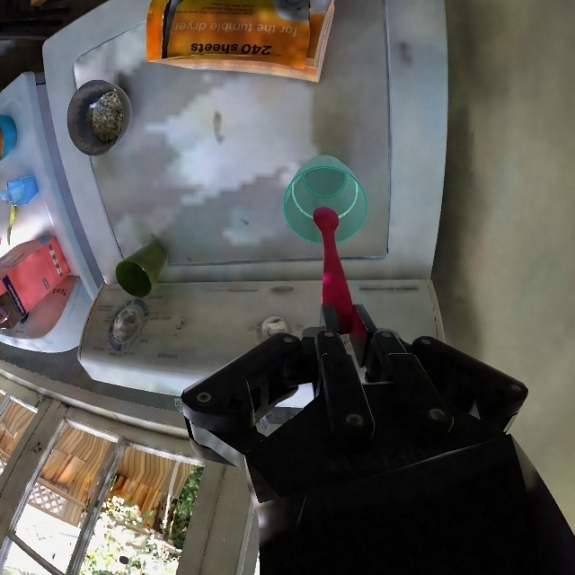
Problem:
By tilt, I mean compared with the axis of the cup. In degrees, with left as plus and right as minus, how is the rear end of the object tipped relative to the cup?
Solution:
-4°
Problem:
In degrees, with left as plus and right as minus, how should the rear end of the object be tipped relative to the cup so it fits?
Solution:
+4°
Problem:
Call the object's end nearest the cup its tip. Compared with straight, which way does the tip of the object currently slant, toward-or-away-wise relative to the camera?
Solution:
Toward the camera
